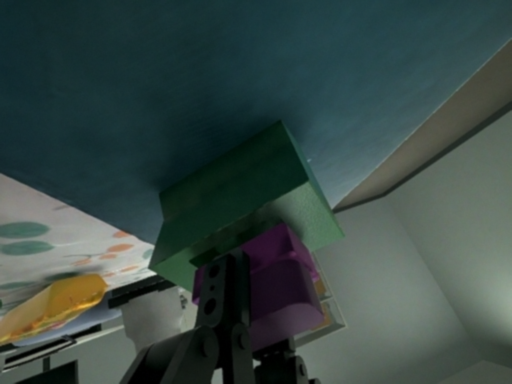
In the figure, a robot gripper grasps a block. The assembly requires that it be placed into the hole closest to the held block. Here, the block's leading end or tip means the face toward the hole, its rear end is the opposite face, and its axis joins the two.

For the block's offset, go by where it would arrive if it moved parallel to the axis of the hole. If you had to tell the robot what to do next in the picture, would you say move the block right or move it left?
I'd say move it left.

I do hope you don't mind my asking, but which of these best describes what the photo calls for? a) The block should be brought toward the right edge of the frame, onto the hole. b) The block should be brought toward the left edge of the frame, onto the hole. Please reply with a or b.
b

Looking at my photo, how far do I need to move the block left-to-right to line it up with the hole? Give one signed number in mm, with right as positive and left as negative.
-3.4 mm

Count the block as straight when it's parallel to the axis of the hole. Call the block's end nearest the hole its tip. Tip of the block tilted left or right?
Left
